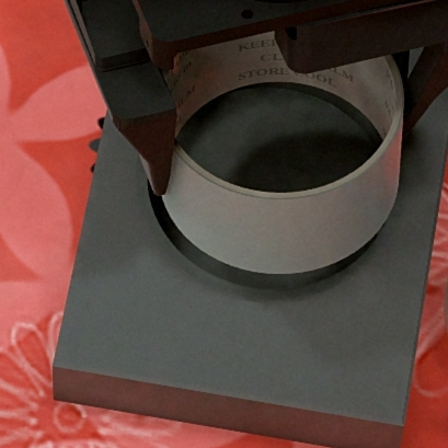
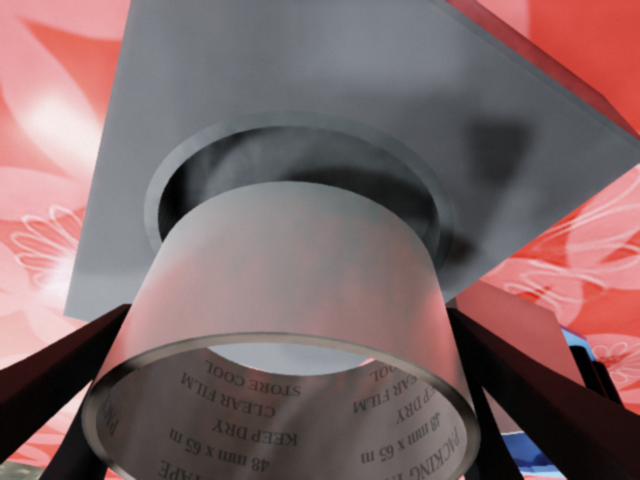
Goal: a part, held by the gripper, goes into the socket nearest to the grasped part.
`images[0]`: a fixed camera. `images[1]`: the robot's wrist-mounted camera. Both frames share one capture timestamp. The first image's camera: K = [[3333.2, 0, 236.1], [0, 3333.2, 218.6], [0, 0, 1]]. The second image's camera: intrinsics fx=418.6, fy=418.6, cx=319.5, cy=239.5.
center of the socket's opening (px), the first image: [270, 177]
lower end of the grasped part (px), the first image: [278, 172]
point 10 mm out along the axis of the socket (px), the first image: [272, 164]
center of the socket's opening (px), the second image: [299, 247]
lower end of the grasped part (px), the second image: [296, 300]
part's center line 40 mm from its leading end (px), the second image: [284, 432]
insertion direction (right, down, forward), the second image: [0.03, -0.72, 0.69]
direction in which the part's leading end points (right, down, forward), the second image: [0.02, -0.62, 0.78]
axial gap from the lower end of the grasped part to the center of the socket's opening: 15.8 mm
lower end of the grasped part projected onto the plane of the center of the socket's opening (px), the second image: [299, 261]
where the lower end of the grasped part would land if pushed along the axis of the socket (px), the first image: [276, 193]

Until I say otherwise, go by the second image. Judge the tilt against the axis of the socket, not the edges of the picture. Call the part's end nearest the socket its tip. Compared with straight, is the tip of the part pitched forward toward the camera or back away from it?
The tip is pitched back away from the camera.

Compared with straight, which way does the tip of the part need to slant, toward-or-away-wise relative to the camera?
Toward the camera

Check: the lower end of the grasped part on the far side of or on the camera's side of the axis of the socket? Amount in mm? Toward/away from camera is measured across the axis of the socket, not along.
far side, 6.5 mm

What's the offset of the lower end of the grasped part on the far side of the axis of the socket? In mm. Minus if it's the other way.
6.5

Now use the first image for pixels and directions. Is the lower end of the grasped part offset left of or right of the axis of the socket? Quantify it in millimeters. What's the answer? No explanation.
right, 2.6 mm
